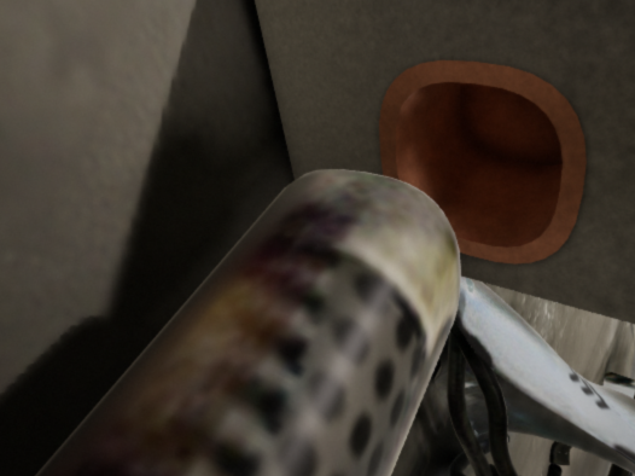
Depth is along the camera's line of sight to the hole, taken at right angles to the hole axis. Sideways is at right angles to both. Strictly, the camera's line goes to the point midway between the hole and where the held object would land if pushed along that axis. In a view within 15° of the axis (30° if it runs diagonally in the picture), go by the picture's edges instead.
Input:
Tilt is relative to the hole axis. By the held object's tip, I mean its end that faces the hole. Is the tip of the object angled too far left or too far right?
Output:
Too far left
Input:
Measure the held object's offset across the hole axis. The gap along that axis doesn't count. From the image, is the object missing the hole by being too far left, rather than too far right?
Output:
Yes
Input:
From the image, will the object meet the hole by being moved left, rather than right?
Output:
No
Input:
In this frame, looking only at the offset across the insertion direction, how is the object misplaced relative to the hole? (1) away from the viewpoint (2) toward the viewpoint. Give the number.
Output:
2
